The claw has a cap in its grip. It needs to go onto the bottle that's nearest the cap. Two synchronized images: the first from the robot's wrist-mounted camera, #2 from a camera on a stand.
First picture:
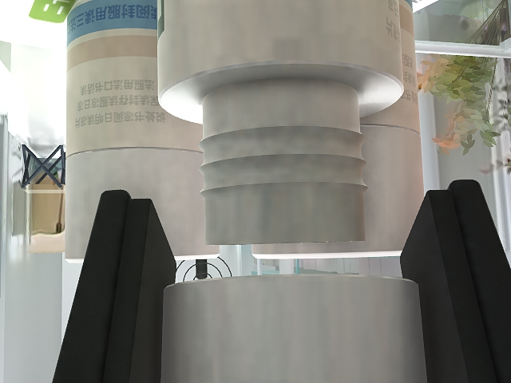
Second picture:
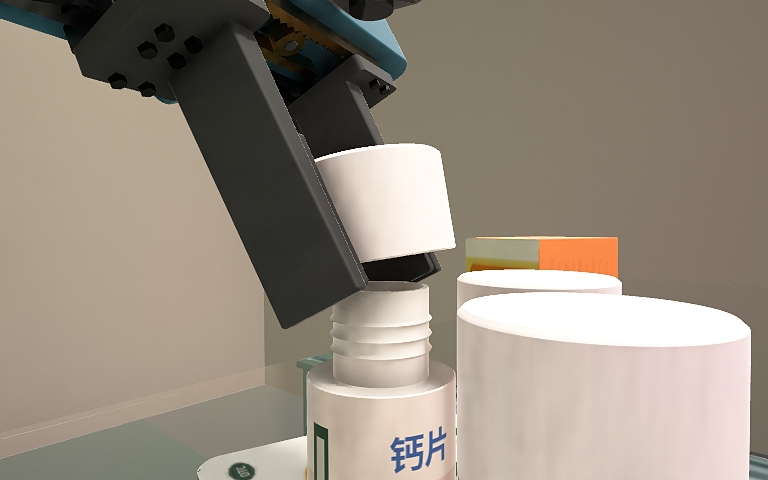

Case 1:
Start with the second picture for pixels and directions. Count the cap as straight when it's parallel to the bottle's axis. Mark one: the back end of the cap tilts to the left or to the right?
left
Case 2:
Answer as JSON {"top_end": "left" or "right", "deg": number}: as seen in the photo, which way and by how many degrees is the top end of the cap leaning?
{"top_end": "left", "deg": 9}
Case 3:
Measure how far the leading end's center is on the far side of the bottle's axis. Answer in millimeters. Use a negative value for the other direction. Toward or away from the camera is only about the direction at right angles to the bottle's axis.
0.3
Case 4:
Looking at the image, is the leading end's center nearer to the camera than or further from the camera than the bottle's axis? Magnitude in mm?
0.3 mm further
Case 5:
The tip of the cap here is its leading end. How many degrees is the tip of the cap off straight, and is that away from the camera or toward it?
4°, toward the camera
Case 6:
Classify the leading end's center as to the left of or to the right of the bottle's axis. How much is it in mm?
0.4 mm right
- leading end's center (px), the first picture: (289, 287)
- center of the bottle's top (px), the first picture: (284, 243)
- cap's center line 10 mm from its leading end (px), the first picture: (291, 352)
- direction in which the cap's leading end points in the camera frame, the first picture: [-0.01, -0.96, 0.26]
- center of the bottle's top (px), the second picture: (380, 285)
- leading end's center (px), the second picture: (381, 259)
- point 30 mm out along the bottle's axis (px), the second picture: (380, 175)
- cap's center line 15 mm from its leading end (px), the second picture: (373, 205)
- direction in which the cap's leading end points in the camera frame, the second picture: [0.16, 0.99, -0.04]
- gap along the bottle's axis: 7.2 mm
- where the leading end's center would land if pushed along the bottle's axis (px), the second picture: (382, 285)
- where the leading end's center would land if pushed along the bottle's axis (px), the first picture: (287, 243)
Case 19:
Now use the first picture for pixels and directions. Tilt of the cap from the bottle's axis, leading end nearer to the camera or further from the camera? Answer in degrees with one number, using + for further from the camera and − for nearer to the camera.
9
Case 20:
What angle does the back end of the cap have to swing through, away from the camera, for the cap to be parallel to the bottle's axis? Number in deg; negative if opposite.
9
